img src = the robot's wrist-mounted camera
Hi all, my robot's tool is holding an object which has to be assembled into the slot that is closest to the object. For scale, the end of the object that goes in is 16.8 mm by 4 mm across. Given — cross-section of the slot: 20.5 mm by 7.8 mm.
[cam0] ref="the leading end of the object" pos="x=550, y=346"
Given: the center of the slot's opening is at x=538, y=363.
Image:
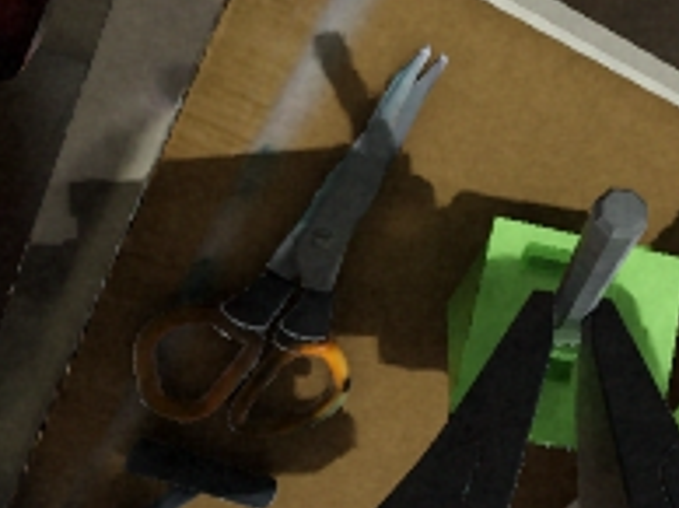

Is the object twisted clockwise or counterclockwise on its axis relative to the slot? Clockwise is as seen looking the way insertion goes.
counterclockwise

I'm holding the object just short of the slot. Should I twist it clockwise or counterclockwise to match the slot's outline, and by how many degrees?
Clockwise, 10 degrees.

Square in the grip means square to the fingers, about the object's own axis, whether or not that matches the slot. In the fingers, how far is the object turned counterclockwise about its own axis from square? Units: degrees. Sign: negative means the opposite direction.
6

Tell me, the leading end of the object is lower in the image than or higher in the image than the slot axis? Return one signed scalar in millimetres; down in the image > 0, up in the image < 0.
-1

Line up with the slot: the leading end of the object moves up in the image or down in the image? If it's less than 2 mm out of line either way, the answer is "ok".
ok

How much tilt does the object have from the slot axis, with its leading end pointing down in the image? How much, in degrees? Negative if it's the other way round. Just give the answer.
4

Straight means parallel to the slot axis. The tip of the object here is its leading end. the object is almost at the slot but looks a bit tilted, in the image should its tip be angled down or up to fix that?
its tip should be angled up.
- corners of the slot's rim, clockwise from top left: x=503, y=340, x=580, y=356, x=574, y=385, x=496, y=370
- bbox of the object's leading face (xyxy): [515, 343, 585, 348]
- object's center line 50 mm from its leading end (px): x=581, y=289
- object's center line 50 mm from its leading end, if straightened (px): x=576, y=311
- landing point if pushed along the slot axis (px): x=539, y=361
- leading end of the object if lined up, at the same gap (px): x=550, y=348
